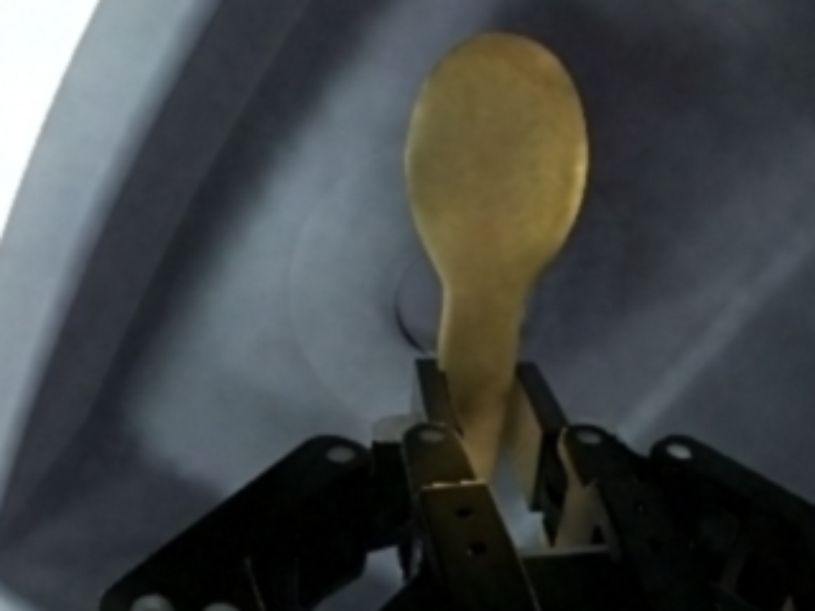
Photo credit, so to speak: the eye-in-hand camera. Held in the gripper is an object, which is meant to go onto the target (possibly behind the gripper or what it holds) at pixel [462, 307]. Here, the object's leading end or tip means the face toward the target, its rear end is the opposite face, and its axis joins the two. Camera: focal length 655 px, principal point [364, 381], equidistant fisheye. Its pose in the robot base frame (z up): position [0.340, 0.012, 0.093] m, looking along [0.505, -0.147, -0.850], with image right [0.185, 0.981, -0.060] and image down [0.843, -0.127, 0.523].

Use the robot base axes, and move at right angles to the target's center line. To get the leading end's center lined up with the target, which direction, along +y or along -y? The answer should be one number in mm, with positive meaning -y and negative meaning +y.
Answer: -0.1
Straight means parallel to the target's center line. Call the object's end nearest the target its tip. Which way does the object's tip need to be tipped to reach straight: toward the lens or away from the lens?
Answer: Toward the lens, by 2°.
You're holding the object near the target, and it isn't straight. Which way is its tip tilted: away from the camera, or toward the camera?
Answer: away
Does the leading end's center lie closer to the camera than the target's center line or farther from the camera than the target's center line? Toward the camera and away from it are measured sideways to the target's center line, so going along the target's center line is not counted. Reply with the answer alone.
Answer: farther
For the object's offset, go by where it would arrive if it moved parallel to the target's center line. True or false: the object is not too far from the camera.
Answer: False
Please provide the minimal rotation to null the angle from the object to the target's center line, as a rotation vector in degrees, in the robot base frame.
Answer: [1, 2, 0]
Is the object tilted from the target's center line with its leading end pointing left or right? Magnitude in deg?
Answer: left, 1°
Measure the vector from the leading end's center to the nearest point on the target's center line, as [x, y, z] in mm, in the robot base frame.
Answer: [-7.0, 0.1, 0.0]
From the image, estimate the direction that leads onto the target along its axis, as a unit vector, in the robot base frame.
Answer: [0.00, 0.00, -1.00]
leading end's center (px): [470, 360]
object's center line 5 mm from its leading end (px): [472, 369]
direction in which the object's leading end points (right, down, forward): [0.05, -0.49, 0.87]
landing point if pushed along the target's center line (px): [465, 329]
